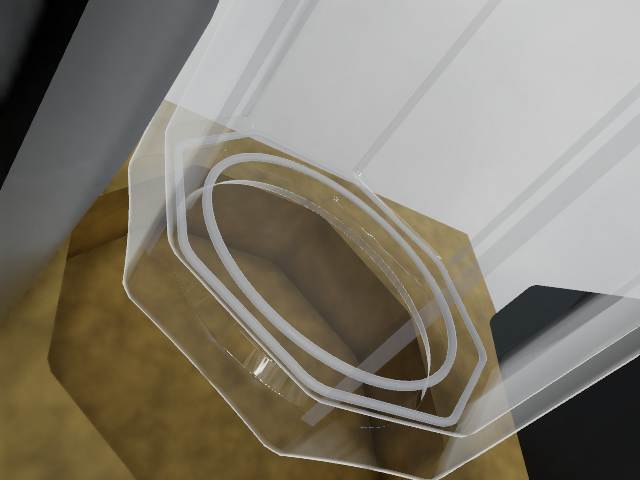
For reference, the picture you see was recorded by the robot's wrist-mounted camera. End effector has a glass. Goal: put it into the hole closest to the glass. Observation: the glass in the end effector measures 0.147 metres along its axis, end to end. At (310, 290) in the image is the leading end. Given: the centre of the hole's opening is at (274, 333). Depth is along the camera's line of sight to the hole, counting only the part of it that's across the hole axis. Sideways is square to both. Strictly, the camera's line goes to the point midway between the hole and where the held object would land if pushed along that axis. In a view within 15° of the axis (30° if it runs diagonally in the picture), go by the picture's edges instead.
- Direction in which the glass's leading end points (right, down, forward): [-0.58, 0.67, 0.46]
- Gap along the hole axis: 7.4 mm
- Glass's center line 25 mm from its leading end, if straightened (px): (406, 196)
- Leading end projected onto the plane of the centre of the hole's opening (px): (286, 314)

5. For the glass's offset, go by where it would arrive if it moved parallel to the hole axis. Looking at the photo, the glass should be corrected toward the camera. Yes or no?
Yes

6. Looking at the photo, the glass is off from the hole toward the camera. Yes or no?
No

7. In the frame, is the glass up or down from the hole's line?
It's up from the line in the frame.

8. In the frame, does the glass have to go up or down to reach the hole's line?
It has to go down in the frame.

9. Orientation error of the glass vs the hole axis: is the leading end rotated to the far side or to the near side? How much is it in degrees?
Near side, 7°

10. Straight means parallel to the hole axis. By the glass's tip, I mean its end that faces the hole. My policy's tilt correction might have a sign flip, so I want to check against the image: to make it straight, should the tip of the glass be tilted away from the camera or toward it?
The tip should be tilted away from the camera.
